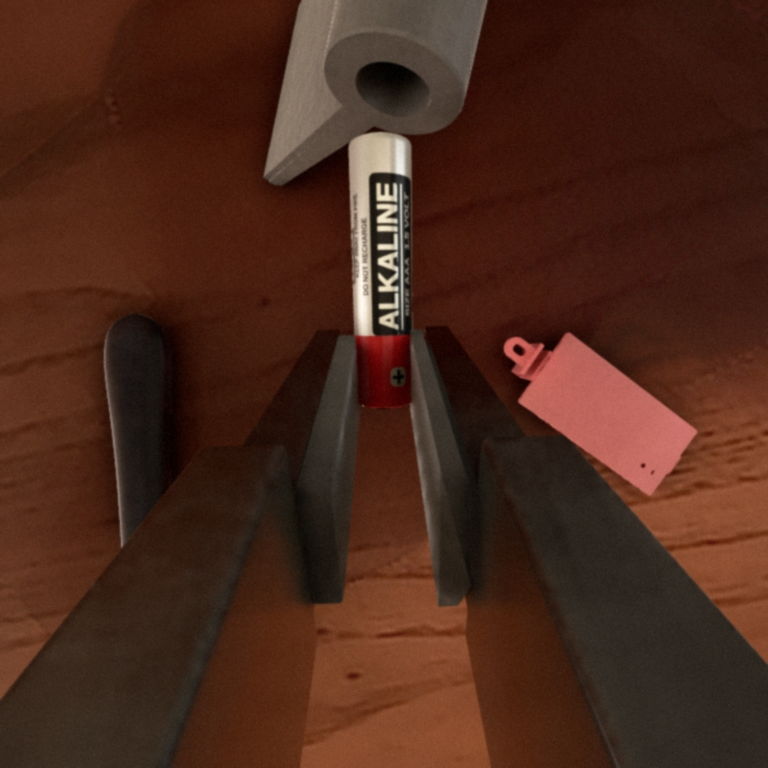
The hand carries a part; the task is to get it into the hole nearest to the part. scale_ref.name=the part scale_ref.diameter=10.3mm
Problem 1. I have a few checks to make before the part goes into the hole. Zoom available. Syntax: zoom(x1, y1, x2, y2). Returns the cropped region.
zoom(160, 10, 570, 420)
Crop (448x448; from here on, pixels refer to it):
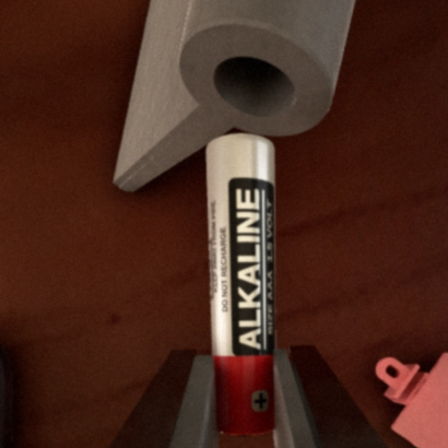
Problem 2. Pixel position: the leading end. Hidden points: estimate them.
[240, 146]
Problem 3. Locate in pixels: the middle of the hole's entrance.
[254, 89]
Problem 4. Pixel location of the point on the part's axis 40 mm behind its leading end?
[245, 409]
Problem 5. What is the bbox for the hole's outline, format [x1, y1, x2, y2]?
[213, 56, 295, 116]
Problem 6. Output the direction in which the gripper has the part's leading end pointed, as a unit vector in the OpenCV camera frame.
[-0.02, -0.99, -0.16]
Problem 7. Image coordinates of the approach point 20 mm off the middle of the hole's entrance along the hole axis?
[226, 217]
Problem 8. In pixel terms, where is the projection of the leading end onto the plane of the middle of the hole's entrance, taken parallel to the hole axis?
[255, 77]
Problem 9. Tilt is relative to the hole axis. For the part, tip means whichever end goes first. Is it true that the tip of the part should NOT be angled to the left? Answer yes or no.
yes
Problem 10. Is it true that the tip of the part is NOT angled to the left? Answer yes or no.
no
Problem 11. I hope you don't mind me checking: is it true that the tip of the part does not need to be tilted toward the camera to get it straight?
Yes
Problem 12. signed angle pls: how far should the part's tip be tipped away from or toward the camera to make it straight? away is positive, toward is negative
+5°
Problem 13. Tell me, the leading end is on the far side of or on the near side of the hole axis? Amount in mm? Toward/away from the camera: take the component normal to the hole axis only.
Near side, 2.6 mm
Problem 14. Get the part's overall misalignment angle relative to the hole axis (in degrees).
15°
